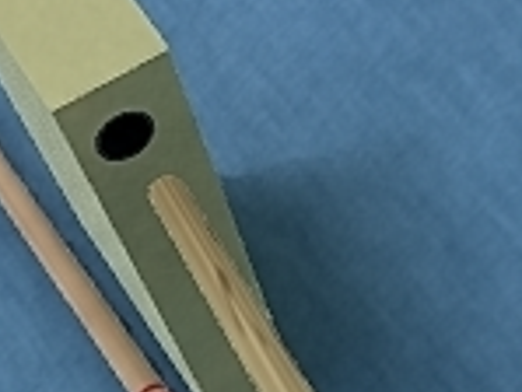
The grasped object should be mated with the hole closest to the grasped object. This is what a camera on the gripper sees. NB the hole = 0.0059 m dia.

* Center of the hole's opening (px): (125, 136)
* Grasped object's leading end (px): (163, 185)
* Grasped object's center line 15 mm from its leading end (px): (224, 288)
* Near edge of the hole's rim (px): (114, 120)
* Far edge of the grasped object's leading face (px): (170, 196)
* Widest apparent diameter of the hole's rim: 54 px
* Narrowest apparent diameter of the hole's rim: 37 px
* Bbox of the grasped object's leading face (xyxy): [146, 171, 181, 199]
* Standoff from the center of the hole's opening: 7.8 mm
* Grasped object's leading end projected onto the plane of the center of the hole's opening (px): (129, 136)
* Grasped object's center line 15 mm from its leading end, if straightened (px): (233, 286)
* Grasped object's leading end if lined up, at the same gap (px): (159, 186)

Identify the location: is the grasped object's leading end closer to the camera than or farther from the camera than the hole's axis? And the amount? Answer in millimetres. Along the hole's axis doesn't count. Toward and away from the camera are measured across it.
0.3 mm farther

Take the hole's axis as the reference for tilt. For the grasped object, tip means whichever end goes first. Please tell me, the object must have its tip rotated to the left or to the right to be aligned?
To the left.

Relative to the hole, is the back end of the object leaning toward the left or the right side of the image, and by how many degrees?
Toward the left side, 3 degrees
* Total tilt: 4°
